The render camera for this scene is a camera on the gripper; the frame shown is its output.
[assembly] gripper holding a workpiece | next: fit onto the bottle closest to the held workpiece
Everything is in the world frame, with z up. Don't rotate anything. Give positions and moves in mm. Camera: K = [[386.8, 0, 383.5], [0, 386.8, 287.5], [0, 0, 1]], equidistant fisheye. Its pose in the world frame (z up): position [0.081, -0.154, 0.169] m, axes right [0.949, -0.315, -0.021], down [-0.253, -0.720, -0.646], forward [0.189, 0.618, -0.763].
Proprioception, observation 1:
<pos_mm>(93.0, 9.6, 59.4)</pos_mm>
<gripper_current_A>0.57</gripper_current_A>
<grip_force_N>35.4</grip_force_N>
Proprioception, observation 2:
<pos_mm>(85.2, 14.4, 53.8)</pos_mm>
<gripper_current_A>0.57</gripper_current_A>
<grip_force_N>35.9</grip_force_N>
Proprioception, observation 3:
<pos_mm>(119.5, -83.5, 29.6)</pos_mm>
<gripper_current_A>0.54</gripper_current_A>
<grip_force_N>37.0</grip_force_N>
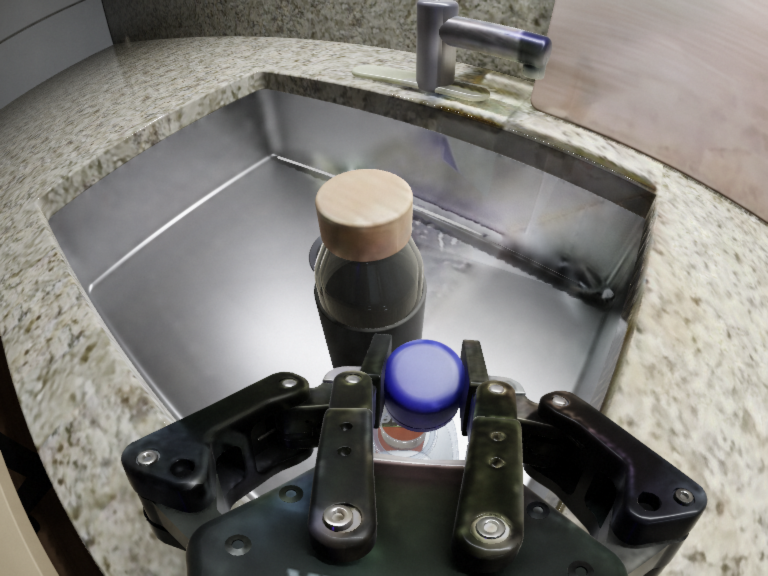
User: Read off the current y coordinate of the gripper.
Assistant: -83.5

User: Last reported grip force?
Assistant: 37.0 N

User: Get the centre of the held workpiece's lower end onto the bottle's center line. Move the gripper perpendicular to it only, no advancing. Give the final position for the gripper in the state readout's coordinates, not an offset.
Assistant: (112.4, -83.9, 29.6)
